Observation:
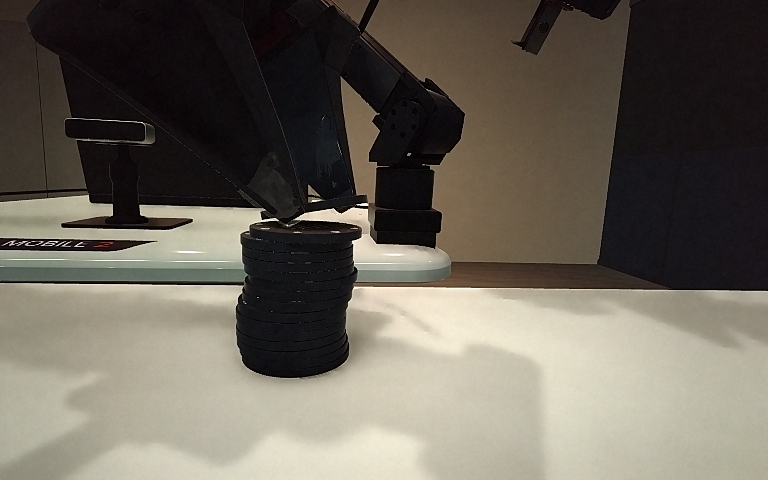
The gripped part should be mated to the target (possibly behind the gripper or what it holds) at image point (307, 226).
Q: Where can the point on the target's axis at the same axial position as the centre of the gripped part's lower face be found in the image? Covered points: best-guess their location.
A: [307, 212]
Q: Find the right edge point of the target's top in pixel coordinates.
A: [362, 227]
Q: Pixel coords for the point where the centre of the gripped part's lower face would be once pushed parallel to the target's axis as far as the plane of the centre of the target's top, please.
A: [315, 224]
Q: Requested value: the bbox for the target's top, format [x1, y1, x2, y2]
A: [249, 220, 362, 233]
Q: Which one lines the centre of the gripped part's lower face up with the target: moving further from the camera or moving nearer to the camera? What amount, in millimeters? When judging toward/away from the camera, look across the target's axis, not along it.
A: Unclear from this view: somewhere between 12.0 mm nearer and 0.0 mm. I'd look again from closer, or from another side.
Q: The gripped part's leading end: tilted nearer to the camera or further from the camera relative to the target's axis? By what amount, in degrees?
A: Nearer, 5°
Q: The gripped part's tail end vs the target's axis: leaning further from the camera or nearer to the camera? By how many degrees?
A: Further, 5°
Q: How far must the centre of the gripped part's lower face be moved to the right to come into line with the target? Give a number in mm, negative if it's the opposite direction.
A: -3.0
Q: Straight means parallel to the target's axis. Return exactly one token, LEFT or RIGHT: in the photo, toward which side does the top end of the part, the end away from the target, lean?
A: LEFT
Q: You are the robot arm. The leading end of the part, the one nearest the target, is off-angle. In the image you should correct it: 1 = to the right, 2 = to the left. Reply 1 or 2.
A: 2
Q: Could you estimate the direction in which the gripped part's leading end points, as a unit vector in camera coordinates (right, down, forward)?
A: [0.16, 0.98, 0.10]
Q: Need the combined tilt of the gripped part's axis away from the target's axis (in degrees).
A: 12°
